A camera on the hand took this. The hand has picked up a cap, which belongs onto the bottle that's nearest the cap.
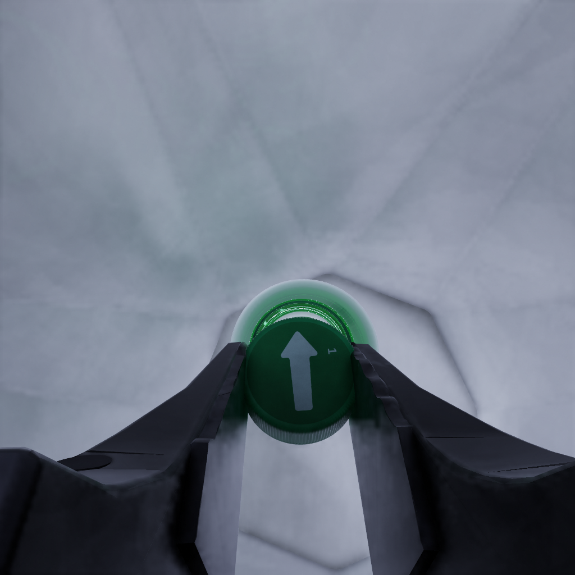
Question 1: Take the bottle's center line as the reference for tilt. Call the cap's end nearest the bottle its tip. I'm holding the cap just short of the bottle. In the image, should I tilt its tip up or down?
Up

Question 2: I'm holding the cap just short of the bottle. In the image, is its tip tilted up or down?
Down

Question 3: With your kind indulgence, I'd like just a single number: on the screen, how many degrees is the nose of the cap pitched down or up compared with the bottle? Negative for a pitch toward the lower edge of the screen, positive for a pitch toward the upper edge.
-20°

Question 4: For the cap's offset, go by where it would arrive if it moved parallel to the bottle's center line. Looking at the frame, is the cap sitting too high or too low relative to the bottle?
Too low

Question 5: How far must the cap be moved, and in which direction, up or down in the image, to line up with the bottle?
9.5 mm up

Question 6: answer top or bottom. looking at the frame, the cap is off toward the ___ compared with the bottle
bottom
